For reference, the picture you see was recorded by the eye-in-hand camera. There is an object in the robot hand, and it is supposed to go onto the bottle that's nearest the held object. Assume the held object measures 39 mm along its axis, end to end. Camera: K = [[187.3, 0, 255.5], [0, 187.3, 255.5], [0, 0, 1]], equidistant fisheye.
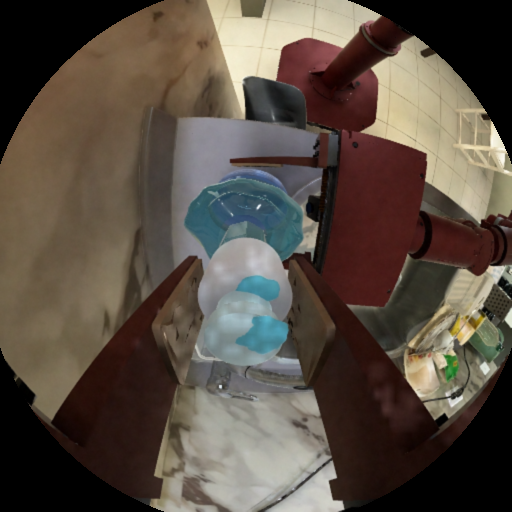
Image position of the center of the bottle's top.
(242, 259)
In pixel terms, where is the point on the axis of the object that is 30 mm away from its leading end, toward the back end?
(244, 322)
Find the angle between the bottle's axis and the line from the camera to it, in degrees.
29°
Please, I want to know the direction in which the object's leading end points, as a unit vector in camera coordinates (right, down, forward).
[-0.03, -0.36, 0.93]
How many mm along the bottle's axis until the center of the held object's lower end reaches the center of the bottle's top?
12 mm
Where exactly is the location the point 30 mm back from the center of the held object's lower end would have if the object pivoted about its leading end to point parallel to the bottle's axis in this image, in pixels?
(240, 330)
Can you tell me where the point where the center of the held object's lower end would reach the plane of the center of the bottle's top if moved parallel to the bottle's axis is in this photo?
(247, 260)
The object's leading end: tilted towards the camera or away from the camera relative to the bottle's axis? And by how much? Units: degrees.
away, 7°
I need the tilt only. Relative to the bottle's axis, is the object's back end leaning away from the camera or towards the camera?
towards
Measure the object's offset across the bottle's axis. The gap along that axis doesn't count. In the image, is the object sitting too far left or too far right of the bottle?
Right
